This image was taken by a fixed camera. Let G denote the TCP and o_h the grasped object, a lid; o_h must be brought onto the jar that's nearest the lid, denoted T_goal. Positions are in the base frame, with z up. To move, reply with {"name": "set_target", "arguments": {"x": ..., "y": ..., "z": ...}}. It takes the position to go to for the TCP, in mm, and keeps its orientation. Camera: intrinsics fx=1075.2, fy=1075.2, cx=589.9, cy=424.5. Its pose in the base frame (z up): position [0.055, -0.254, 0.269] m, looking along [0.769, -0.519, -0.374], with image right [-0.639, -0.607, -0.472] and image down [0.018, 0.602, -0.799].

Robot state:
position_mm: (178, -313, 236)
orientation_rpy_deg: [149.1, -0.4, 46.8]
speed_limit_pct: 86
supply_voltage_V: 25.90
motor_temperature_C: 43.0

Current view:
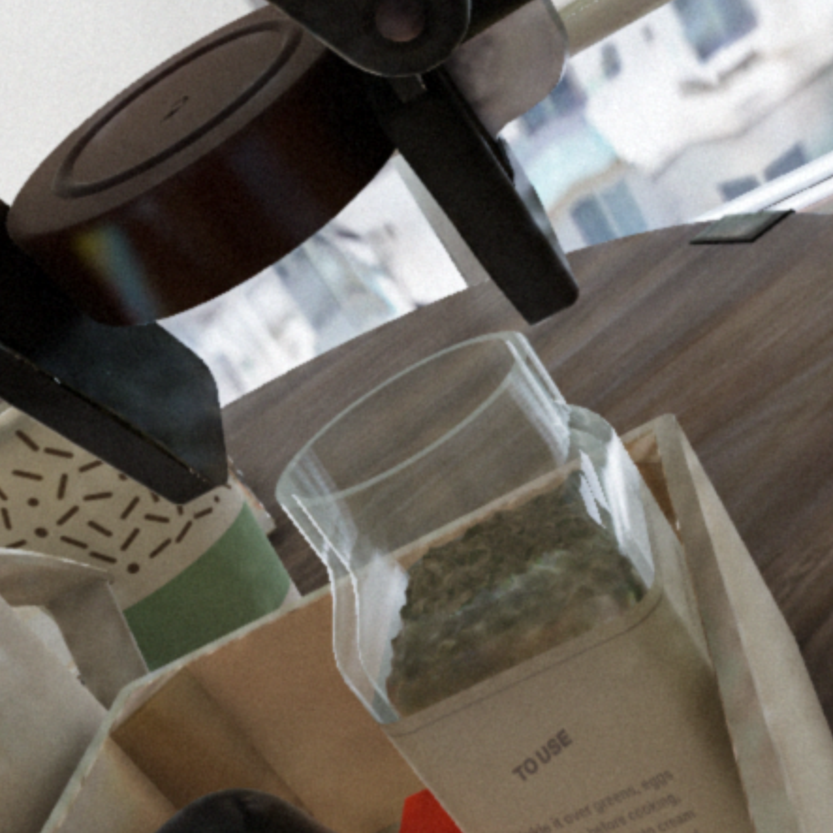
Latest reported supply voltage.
25.90 V

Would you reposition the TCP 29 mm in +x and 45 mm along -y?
{"name": "set_target", "arguments": {"x": 207, "y": -358, "z": 236}}

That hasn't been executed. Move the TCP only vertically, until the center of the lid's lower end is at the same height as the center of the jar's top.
{"name": "set_target", "arguments": {"x": 178, "y": -313, "z": 203}}
